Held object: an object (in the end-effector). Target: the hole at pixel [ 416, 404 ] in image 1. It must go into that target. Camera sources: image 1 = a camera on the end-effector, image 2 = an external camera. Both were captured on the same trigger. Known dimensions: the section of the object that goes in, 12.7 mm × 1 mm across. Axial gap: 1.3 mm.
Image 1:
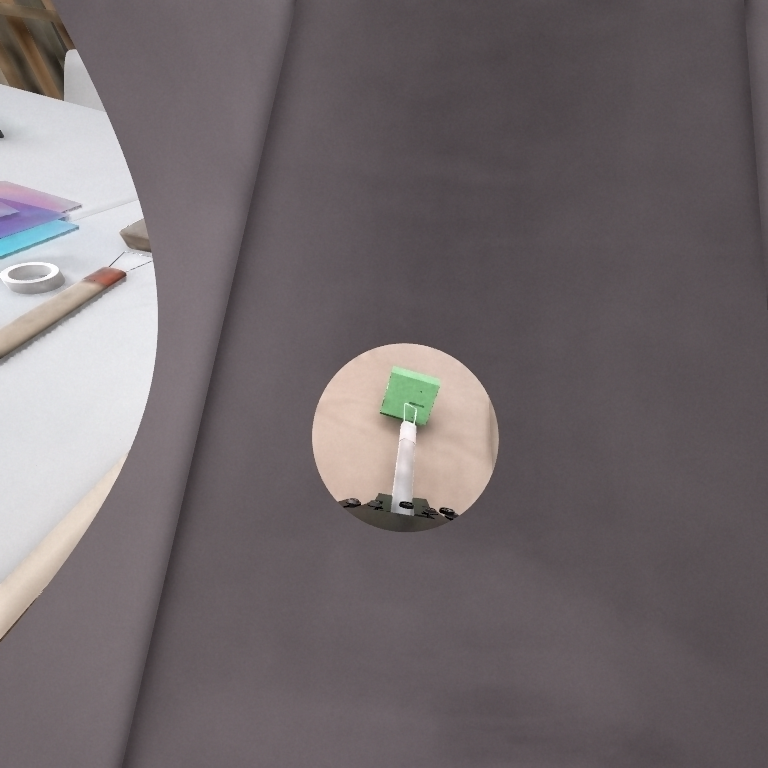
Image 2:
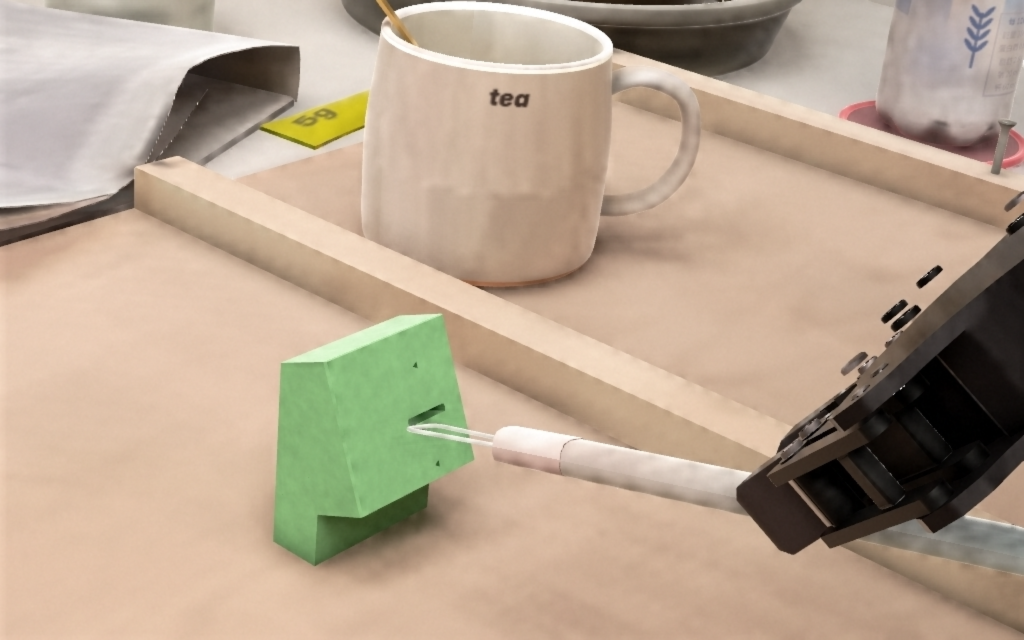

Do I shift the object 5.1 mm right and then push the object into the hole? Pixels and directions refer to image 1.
No. Swing the object's tail end 9.4 degrees closer to the camera, pivoting on its leading end. Roll it 14.5 degrees counterclockwise, as seen from its tail end. Then make that move, and guide it straight in.
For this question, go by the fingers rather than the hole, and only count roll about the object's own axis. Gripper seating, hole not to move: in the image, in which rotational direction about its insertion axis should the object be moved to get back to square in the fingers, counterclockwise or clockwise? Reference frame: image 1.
Counterclockwise
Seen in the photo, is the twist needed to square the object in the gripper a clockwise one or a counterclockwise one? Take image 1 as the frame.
It's a counterclockwise twist.
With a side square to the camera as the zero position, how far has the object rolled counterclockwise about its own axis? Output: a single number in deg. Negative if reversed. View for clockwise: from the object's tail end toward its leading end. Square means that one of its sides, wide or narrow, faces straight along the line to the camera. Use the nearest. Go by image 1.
-26.3
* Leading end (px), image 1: [410, 405]
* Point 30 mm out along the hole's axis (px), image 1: [415, 422]
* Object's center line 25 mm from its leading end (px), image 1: [408, 423]
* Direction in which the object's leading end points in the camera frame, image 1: [0.13, -0.53, 0.84]
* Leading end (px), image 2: [418, 426]
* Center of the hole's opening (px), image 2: [426, 414]
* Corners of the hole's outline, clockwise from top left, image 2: [407, 419], [444, 402], [445, 410], [409, 427]
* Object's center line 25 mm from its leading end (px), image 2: [496, 442]
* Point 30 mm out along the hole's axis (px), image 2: [515, 416]
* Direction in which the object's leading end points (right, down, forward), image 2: [-0.79, -0.12, 0.61]
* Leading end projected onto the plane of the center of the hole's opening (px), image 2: [414, 426]
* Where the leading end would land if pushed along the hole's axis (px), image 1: [410, 404]
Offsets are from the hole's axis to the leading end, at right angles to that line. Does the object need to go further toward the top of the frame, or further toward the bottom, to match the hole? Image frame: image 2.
Further toward the top
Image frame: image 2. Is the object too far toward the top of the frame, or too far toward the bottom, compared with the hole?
Too far toward the bottom
